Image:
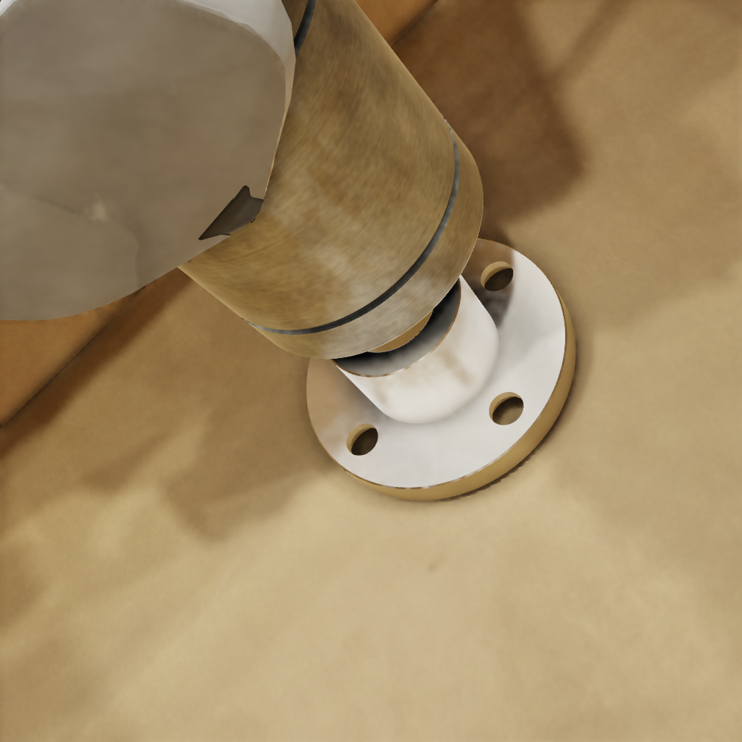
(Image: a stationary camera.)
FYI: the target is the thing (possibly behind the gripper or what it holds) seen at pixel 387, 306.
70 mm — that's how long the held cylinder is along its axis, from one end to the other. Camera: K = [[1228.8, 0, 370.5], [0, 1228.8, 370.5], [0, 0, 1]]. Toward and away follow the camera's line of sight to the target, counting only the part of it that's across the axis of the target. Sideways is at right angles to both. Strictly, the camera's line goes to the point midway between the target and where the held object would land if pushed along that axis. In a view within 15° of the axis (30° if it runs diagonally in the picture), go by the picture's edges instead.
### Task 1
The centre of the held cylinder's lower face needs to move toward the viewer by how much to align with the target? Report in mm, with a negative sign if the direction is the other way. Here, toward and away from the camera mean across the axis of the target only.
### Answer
14.5
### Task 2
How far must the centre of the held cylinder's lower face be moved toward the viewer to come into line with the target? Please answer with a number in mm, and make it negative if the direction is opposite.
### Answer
14.5
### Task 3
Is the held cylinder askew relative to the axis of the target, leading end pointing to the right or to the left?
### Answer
right
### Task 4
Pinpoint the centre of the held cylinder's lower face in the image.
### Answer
(359, 235)
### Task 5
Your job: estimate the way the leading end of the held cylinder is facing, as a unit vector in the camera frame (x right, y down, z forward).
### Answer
[0.48, 0.41, 0.77]
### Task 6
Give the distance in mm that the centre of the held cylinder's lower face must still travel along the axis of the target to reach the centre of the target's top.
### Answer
3.9 mm
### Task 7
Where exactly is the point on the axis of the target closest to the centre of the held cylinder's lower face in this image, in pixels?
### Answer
(378, 296)
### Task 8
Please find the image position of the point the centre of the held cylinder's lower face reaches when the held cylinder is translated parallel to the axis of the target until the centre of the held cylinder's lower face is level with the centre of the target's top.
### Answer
(368, 246)
